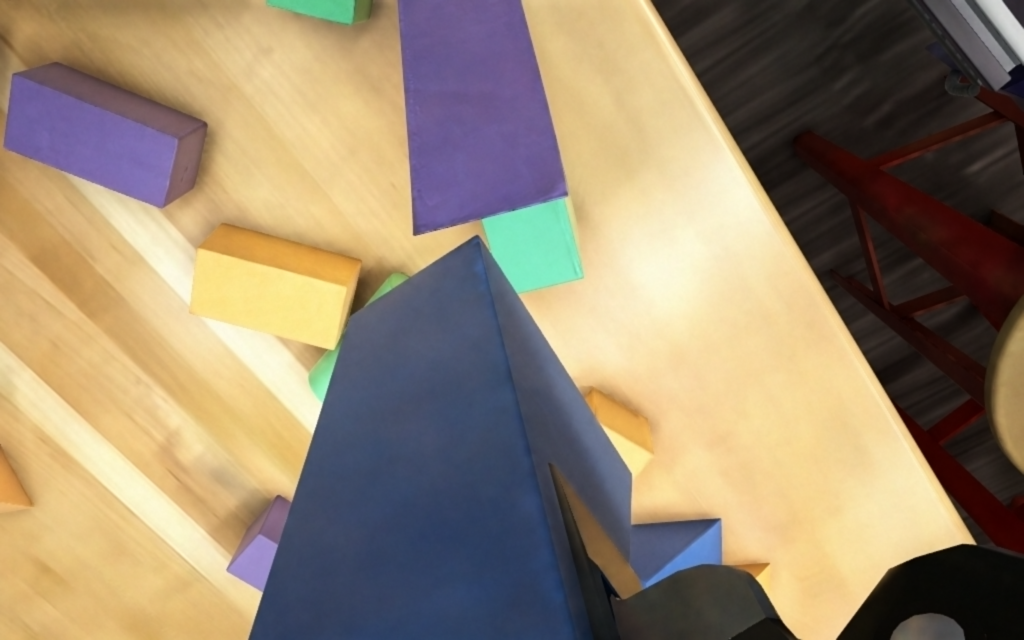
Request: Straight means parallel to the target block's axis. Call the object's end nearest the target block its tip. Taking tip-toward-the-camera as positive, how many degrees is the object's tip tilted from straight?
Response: -8 degrees
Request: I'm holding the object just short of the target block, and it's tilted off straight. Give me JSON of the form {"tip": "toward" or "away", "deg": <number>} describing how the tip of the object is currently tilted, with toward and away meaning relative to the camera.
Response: {"tip": "away", "deg": 8}
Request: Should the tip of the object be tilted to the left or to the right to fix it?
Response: The tip should be tilted to the right.
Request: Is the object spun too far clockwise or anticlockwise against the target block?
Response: anticlockwise
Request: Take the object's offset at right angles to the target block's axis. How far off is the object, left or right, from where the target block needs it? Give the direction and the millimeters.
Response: 2 mm left
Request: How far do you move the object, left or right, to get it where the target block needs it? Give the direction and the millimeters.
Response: 2 mm right
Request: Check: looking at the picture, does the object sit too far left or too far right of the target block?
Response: Too far left
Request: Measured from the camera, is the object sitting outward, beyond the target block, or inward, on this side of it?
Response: Outward
